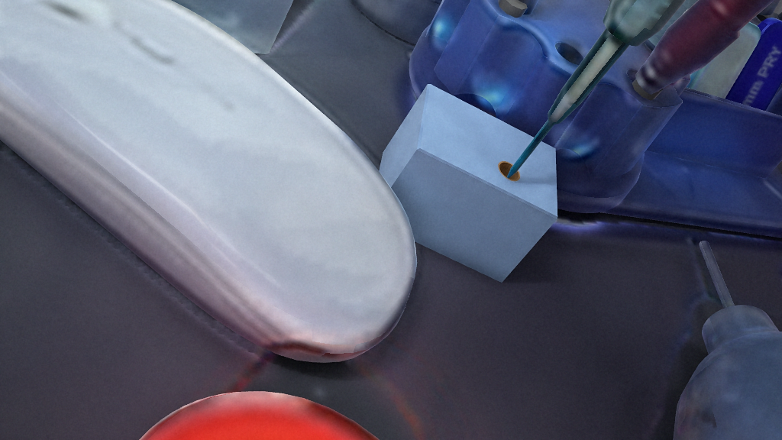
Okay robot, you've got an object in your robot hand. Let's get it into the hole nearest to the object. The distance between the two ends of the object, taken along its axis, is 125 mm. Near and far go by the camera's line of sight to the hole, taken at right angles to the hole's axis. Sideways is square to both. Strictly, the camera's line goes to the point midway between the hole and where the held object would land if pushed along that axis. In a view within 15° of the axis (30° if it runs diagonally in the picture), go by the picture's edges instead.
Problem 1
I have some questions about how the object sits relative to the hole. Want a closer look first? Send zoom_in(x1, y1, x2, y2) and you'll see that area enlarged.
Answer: zoom_in(460, 100, 580, 220)
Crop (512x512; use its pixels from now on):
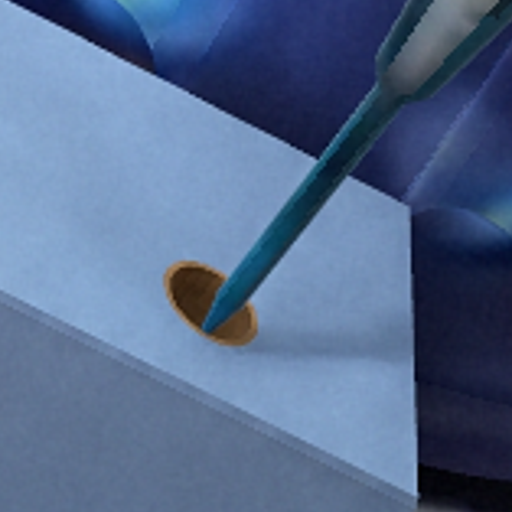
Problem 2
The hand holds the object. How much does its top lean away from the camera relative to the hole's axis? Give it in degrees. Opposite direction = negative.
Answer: +1
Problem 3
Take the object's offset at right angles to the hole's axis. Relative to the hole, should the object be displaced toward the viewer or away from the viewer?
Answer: Away from the viewer
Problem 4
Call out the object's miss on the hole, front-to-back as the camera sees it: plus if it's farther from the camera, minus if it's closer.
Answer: -3.6 mm
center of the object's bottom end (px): (206, 330)
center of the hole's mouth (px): (211, 303)
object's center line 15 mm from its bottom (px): (362, 127)
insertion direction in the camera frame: [-0.46, 0.65, 0.61]
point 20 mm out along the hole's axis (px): (420, 37)
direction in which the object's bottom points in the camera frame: [-0.46, 0.66, 0.59]
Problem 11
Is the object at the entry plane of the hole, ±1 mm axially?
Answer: yes
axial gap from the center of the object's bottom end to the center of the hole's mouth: 0.6 mm
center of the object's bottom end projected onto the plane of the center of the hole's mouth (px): (199, 338)
